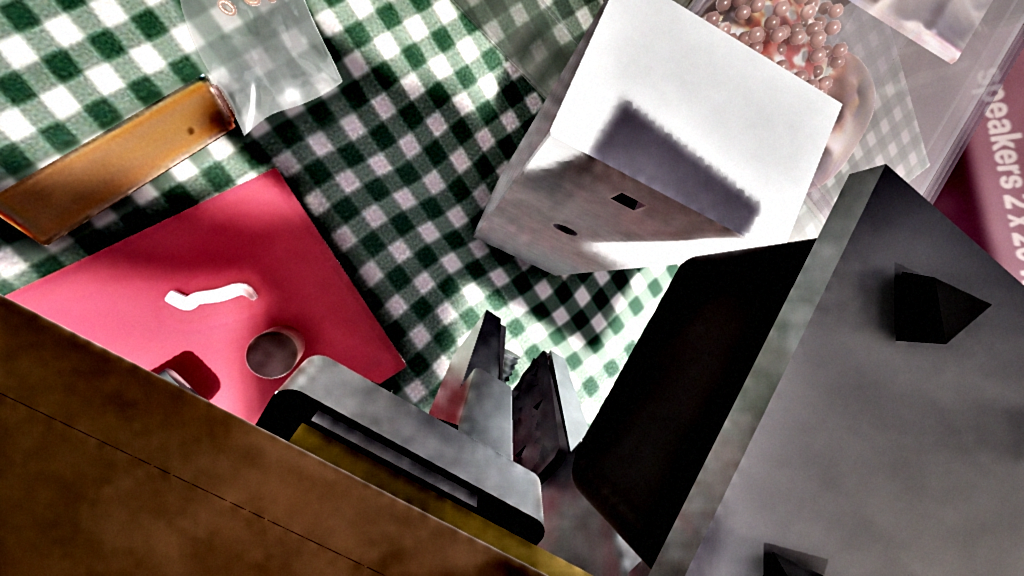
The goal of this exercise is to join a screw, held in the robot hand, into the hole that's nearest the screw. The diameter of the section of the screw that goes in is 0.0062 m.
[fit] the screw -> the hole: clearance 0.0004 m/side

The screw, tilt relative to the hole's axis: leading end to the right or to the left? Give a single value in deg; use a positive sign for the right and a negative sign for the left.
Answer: +3
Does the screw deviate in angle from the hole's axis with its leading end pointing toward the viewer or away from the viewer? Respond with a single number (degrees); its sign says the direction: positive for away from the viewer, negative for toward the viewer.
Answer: -7
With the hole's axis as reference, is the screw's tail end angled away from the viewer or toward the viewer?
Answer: away
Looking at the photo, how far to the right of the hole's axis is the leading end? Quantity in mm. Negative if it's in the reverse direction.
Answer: 0
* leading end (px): (509, 352)
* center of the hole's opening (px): (565, 229)
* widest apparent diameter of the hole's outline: 27 px
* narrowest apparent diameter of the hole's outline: 6 px
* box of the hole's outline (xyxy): [552, 223, 577, 235]
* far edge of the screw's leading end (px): (510, 350)
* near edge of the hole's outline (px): (566, 226)
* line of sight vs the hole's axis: 77°
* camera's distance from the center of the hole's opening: 11.5 cm
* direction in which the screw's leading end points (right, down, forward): [0.45, -0.89, -0.06]
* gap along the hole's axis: 34 mm
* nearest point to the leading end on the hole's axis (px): (510, 353)
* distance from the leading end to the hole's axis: 2 mm
